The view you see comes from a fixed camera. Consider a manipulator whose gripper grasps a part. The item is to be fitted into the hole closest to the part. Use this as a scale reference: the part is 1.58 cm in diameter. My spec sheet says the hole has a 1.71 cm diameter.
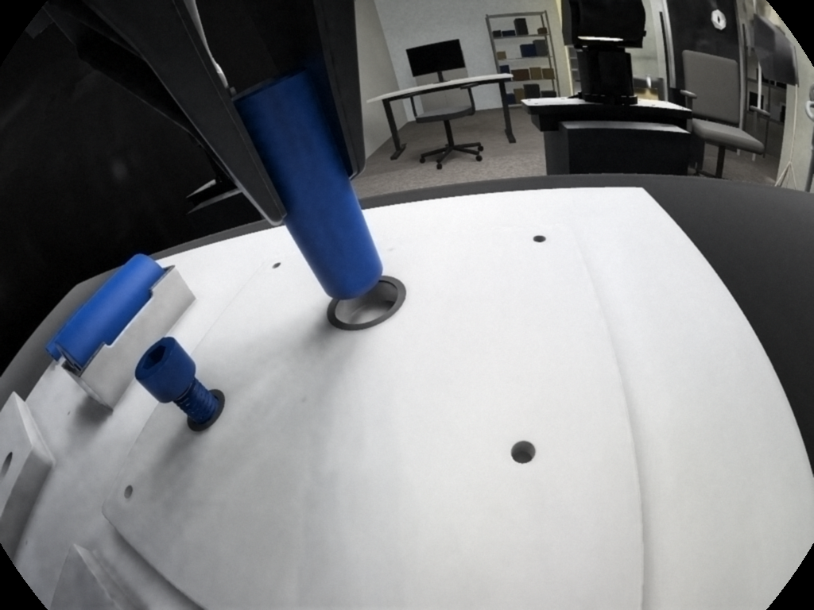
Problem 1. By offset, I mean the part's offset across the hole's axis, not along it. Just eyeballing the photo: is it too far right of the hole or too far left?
It's too far left.
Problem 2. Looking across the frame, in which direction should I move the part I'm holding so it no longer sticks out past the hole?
To the right.
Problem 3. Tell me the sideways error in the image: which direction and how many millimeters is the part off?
Left, 0.6 mm
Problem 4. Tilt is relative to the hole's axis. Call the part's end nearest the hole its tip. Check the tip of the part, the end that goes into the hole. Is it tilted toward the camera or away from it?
Away from it
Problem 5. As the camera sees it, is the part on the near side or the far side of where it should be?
the far side
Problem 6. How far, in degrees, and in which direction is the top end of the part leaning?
3° to the left
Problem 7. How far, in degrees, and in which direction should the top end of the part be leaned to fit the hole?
3° to the right
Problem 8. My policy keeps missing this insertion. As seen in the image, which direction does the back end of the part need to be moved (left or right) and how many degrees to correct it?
Right, 3 degrees
